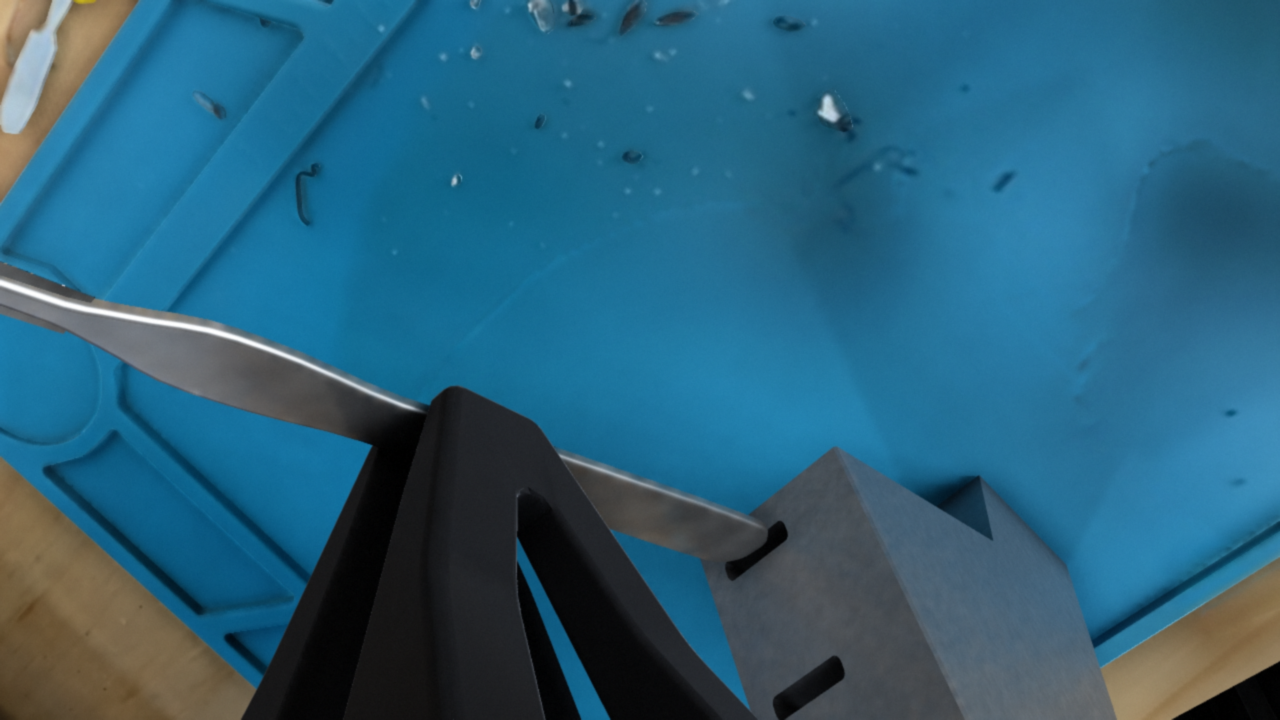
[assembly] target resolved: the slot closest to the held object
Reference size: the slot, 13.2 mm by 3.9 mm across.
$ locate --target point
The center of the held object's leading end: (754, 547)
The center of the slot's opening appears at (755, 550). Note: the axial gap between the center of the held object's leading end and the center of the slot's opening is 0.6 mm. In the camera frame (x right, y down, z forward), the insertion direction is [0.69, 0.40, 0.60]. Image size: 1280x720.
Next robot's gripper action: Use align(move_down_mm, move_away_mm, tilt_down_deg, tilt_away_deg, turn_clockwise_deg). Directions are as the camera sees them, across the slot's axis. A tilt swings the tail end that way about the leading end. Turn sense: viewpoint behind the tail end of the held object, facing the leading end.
align(0.4, -0.1, -4, 9, -3)
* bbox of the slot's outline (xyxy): [725, 520, 787, 580]
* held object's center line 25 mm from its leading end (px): (660, 515)
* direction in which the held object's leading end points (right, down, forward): [0.62, 0.31, 0.72]
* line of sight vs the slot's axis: 44°
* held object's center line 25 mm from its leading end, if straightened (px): (646, 496)
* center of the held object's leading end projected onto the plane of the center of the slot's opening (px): (756, 548)
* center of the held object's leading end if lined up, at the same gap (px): (753, 549)
